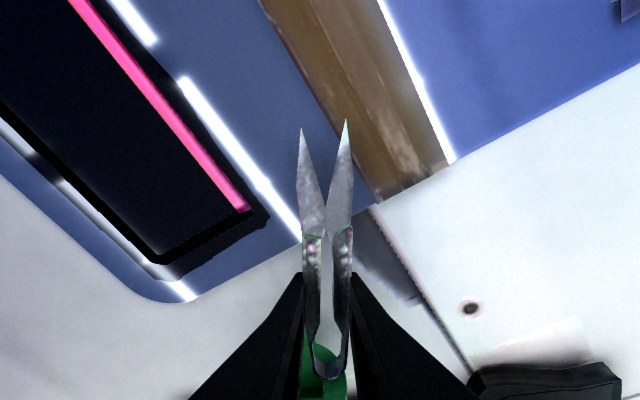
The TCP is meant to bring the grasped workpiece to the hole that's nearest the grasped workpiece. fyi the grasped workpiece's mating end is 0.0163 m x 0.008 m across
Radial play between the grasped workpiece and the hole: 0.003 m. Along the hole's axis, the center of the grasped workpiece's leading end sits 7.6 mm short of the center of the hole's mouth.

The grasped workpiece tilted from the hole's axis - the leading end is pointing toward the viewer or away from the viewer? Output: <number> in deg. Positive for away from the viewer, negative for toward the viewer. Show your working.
If it were straight, the grasped workpiece would be seen about 34° from end-on
It's seen about 38° from end-on
Its tail end leans 38 - 34 = 4° away from the viewer, so its leading end points toward the viewer
=> -4
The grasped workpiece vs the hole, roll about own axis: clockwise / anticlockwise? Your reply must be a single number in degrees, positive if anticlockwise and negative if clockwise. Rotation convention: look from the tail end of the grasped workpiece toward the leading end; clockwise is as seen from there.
6
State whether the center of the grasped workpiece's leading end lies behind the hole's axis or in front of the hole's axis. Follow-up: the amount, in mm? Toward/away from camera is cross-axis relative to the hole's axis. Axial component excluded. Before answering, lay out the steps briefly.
Leading end at [328, 372], hole at [299, 382]
Gap along the axis ≈ 7.6 mm
Pushed straight in, it lands at [328, 382]
Its miss has a component of 1.9 px toward the viewer
Scale that way ≈ 2.2 px/mm
Offset = 1.9 / 2.2 = 0.9 mm
=> in front, 0.9 mm
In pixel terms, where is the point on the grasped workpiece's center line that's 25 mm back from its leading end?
[328, 329]
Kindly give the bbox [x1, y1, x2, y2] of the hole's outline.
[273, 367, 323, 398]
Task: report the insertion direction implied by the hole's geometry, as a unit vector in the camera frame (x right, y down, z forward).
[0.01, 0.92, 0.38]
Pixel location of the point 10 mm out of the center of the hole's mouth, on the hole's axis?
[298, 368]
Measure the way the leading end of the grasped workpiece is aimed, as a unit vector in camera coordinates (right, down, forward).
[0.02, 0.95, 0.31]
